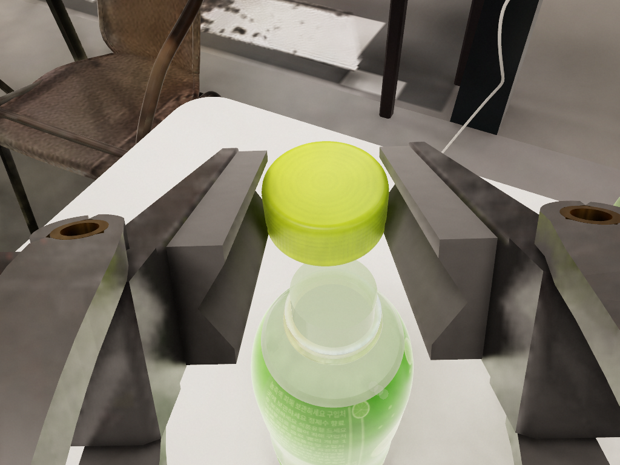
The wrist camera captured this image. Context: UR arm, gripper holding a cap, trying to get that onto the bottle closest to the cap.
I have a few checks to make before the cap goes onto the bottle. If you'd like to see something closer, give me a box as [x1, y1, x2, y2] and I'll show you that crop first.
[190, 120, 470, 400]
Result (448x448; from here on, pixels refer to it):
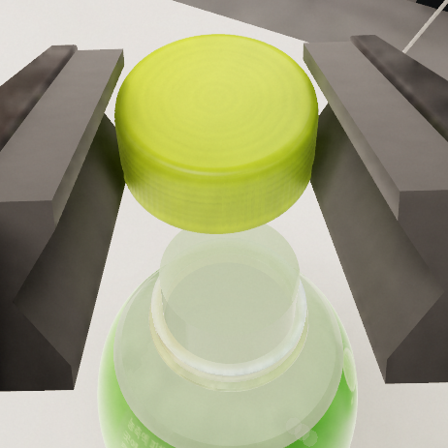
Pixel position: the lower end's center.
(217, 154)
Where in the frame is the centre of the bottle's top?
(229, 271)
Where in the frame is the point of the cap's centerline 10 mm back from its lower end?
(215, 111)
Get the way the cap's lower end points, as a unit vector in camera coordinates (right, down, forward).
[0.04, 0.61, 0.79]
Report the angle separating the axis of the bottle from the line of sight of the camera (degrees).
31°
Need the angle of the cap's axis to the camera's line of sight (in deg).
40°
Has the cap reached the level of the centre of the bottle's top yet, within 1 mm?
No
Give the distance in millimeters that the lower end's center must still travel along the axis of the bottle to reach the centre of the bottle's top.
26.7 mm
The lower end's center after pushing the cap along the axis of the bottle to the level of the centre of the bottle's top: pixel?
(217, 247)
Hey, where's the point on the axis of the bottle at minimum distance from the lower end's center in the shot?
(231, 180)
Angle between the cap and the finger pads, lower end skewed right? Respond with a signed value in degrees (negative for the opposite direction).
0
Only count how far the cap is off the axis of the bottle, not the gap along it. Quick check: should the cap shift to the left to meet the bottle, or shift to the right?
It should shift to the right.
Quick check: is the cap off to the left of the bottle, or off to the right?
It's off to the left.
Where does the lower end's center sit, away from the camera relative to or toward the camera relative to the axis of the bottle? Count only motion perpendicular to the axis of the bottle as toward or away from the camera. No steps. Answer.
Away
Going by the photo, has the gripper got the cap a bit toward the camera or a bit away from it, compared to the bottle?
A bit away from the camera, 5.3 mm.
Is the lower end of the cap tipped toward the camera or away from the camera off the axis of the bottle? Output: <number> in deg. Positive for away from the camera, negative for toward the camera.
1
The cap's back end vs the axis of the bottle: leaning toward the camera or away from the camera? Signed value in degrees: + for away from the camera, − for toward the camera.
-1
